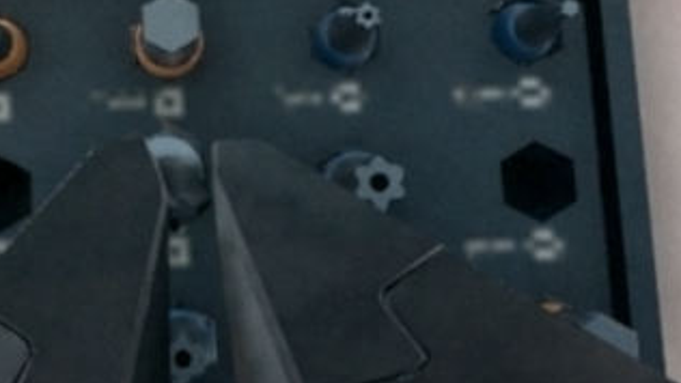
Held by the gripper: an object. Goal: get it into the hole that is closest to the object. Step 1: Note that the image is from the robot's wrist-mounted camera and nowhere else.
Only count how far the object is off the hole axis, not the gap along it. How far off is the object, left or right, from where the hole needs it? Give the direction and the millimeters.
1.6 mm left
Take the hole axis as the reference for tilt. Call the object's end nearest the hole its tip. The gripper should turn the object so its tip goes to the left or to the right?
So the tip goes to the right.
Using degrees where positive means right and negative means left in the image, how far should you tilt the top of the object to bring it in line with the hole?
-3°
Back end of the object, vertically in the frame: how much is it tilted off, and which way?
12°, down
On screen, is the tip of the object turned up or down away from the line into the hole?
up
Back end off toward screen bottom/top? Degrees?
Toward screen bottom, 12°
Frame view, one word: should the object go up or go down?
down
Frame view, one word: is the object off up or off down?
up
